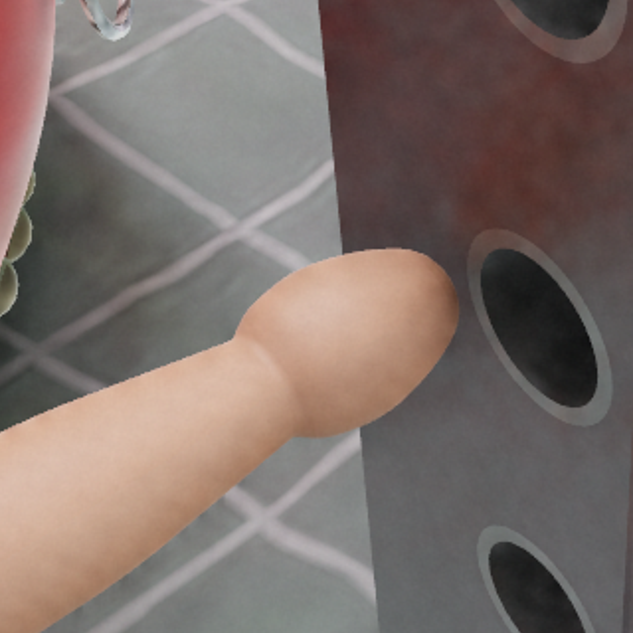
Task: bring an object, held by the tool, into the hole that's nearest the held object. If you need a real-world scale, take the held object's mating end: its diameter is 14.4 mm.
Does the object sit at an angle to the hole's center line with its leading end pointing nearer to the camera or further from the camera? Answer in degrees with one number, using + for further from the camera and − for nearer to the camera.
0.2
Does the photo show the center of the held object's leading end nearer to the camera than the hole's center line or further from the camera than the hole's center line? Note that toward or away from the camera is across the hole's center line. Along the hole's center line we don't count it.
Further
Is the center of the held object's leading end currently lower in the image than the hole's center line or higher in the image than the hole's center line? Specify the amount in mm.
Higher, 8 mm
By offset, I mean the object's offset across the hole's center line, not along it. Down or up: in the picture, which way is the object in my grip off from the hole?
up
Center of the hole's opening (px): x=537, y=328
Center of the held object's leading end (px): x=442, y=282
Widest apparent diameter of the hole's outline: 180 px
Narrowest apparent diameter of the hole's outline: 82 px
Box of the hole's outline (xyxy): [480, 248, 597, 407]
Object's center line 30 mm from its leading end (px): x=144, y=457
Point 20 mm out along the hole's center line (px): x=347, y=442
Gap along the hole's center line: 3 mm
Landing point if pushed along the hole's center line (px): x=468, y=268
